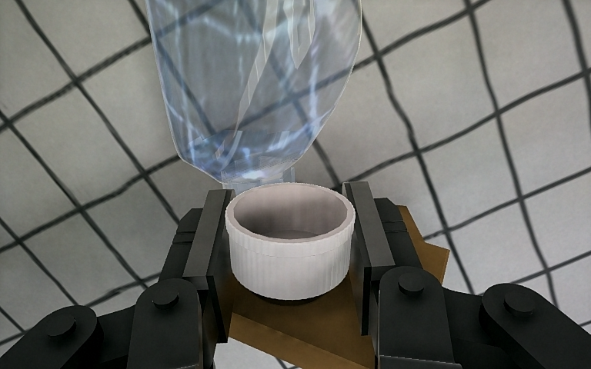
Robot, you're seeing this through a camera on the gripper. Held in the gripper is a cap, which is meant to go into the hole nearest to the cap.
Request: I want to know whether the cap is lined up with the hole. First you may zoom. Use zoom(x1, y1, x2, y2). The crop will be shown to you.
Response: zoom(170, 109, 430, 369)
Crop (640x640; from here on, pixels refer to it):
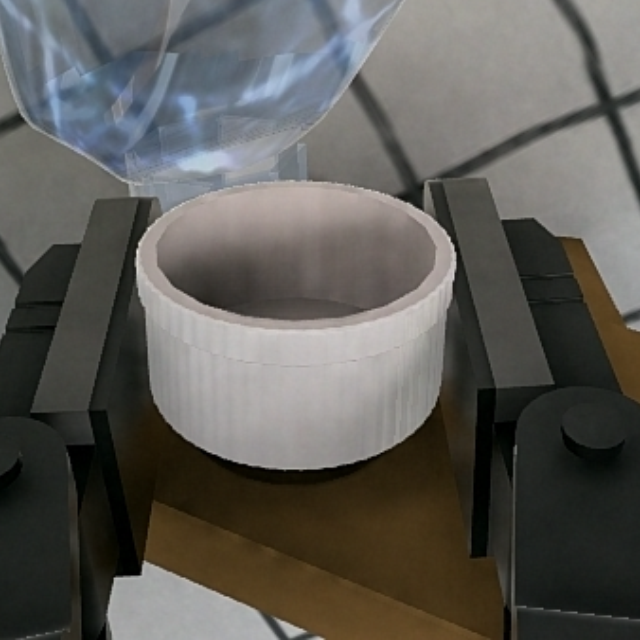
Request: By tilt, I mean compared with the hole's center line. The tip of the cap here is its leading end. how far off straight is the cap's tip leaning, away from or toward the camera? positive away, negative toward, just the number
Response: -14°
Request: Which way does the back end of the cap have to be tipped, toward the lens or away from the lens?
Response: Toward the lens
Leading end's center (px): (295, 380)
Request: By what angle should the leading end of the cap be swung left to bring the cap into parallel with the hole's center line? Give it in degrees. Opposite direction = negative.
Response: 0
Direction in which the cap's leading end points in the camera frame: [-0.01, 0.91, 0.42]
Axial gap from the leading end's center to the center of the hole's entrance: 23.0 mm
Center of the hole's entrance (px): (293, 385)
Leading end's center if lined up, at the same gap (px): (294, 260)
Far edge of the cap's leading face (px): (296, 305)
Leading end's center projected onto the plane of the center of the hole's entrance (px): (294, 507)
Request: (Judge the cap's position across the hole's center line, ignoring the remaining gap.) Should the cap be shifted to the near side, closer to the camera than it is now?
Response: No
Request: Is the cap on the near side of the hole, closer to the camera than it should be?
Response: Yes
